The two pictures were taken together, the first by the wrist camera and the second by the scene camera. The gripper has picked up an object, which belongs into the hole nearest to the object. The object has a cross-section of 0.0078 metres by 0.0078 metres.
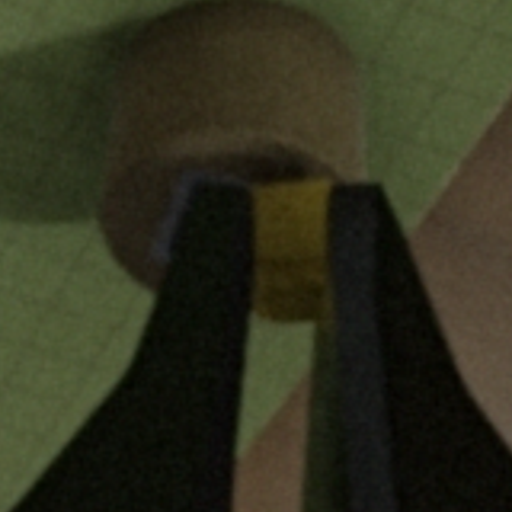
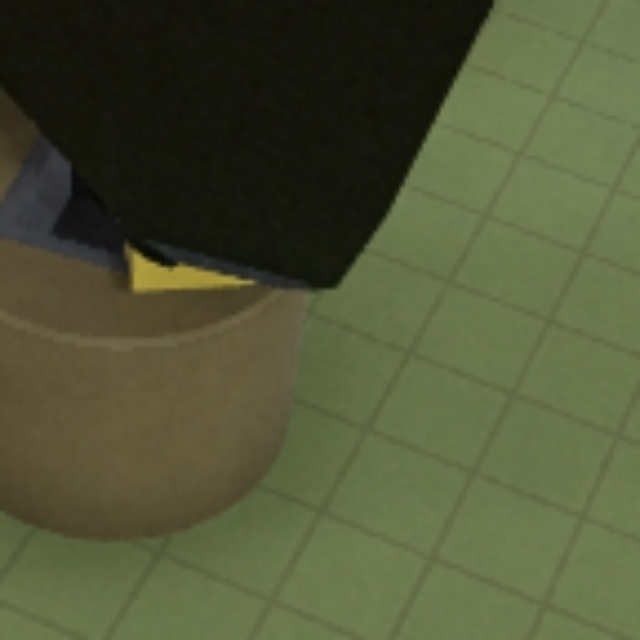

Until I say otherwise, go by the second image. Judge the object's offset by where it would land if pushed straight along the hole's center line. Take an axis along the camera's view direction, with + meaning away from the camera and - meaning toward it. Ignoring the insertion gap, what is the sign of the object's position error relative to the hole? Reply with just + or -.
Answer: -
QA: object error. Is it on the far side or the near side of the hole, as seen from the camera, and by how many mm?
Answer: Near side, 5.9 mm
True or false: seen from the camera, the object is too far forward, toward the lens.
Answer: True
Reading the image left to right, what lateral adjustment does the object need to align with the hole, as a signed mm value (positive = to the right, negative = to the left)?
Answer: -4.4 mm
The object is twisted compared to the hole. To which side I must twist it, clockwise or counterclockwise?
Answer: Clockwise
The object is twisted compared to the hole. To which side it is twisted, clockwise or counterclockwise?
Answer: Counterclockwise
